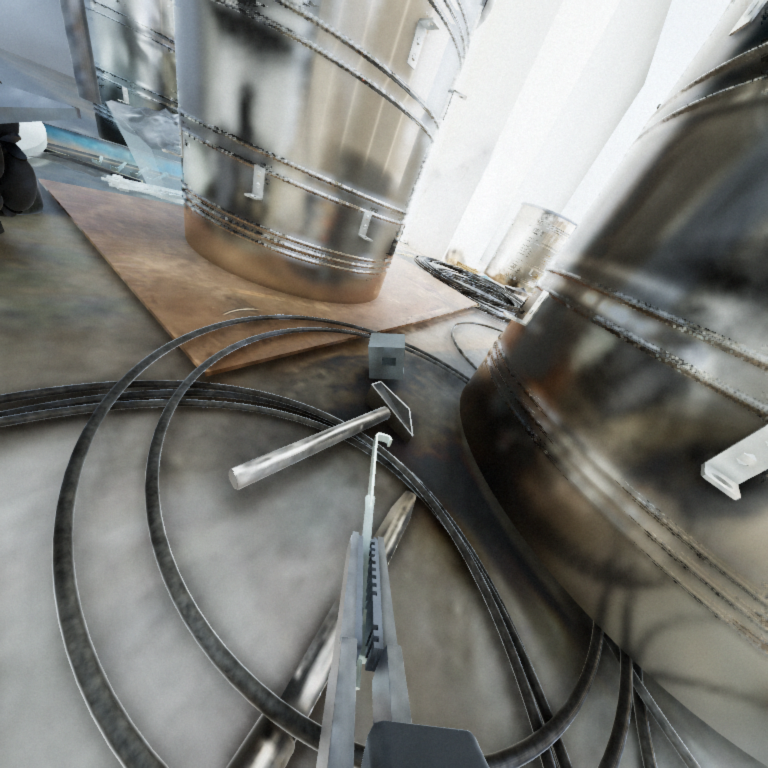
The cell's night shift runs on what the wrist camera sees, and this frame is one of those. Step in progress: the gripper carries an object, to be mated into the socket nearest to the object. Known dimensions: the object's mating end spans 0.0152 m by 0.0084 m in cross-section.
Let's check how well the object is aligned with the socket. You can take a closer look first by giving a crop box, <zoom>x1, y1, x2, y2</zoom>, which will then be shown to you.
<zoom>310, 290, 530, 510</zoom>
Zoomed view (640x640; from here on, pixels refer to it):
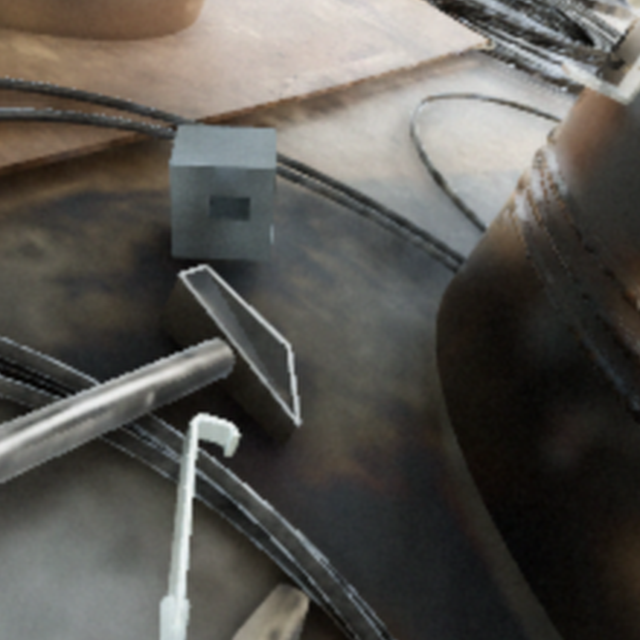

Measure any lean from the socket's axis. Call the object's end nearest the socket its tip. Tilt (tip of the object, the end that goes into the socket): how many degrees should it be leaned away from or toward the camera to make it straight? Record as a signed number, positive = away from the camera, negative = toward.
-4.3°

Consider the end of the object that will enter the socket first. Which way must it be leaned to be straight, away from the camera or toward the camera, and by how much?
Toward the camera, 4.3°

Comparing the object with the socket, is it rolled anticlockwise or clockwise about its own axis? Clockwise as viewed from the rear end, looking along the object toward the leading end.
clockwise

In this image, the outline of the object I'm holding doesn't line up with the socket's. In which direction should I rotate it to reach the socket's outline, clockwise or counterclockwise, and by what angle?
Counterclockwise, 17.7°.

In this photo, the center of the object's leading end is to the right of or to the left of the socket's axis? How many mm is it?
0.5 mm right

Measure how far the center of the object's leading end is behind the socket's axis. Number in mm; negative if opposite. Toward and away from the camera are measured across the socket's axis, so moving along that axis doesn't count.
-1.8

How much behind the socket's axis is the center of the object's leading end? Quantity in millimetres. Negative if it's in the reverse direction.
-1.8

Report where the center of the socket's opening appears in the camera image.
[228, 208]

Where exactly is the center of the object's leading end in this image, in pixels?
[211, 426]

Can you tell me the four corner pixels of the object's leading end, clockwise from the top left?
[197, 411], [235, 422], [226, 441], [188, 431]

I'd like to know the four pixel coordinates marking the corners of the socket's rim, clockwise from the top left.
[207, 195], [250, 197], [249, 220], [207, 219]

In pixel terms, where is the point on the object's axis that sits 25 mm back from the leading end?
[208, 488]

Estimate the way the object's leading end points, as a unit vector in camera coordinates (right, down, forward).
[0.03, -0.51, 0.86]

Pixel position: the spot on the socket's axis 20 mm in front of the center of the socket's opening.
[226, 231]

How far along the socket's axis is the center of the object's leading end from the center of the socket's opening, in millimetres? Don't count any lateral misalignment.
Hard to tell from this far: probably 114 to 150 mm. A closer look would settle it.

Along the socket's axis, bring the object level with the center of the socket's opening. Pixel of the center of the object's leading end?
[230, 204]

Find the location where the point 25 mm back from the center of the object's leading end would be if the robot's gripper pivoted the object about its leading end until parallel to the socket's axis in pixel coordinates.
[206, 492]
